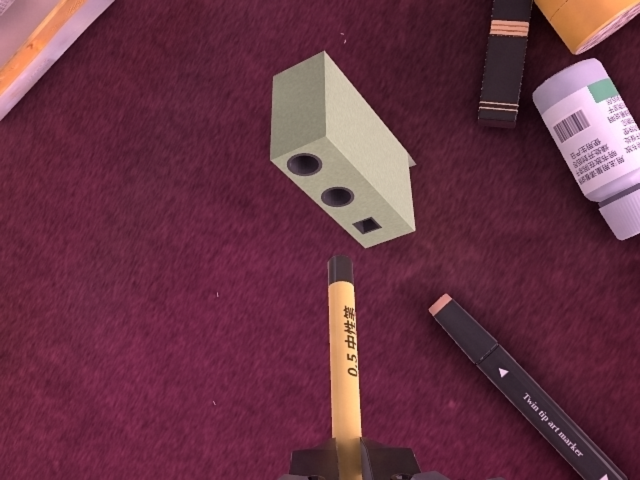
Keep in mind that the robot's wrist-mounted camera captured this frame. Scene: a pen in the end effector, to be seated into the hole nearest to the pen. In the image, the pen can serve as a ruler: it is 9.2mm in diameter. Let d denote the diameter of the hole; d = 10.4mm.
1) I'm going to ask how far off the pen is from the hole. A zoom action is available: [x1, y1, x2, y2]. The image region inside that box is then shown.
[220, 160, 440, 380]
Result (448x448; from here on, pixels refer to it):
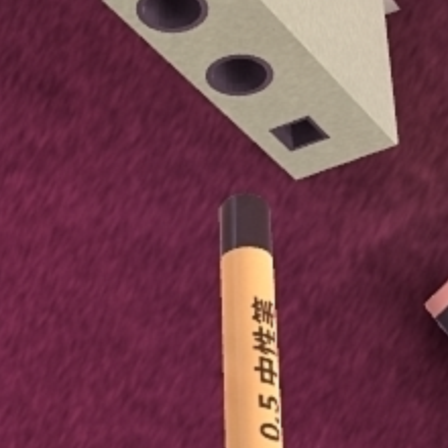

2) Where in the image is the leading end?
(244, 204)

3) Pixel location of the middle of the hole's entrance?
(239, 75)

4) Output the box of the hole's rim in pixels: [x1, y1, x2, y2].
[212, 58, 266, 92]

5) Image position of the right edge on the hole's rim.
(267, 74)

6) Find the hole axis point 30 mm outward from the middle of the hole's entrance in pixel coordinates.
(243, 209)

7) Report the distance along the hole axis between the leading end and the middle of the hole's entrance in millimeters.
26.5 mm

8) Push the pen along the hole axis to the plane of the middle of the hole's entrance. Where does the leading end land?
(240, 88)

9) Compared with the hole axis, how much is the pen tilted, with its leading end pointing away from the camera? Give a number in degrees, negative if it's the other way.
+2

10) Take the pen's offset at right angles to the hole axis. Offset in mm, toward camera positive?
-4.1 mm

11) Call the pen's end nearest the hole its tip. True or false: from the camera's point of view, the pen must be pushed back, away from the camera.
False
